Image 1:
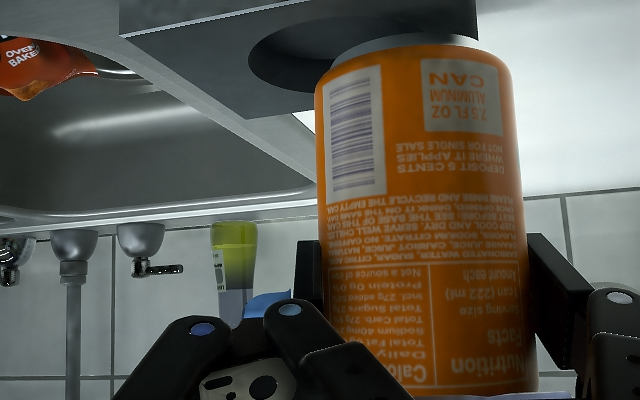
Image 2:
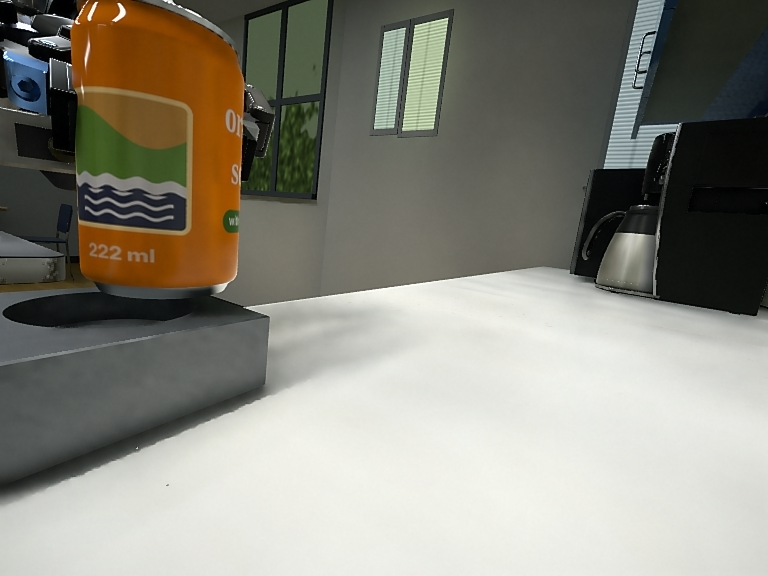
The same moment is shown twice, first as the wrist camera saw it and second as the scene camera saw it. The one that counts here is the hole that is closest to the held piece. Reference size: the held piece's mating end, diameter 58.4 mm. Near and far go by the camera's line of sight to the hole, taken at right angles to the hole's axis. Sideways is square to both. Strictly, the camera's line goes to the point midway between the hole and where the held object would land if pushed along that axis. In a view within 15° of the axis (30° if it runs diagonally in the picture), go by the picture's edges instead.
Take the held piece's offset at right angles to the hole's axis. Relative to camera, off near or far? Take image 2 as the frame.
Far
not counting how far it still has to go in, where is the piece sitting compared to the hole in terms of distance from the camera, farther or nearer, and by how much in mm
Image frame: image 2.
farther, 10.1 mm
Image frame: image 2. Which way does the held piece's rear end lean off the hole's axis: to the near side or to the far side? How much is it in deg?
near side, 1°
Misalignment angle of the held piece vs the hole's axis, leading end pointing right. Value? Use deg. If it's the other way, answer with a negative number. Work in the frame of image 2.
1
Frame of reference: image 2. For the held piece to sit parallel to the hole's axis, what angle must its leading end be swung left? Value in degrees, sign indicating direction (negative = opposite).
1
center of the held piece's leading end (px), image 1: [409, 66]
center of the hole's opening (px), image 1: [341, 61]
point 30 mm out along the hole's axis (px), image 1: [346, 152]
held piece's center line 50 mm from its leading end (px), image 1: [418, 230]
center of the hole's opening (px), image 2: [111, 306]
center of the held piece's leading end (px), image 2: [166, 287]
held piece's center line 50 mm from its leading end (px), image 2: [166, 173]
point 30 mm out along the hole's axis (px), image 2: [111, 231]
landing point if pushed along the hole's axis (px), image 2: [166, 300]
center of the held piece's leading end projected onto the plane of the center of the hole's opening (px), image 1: [407, 47]
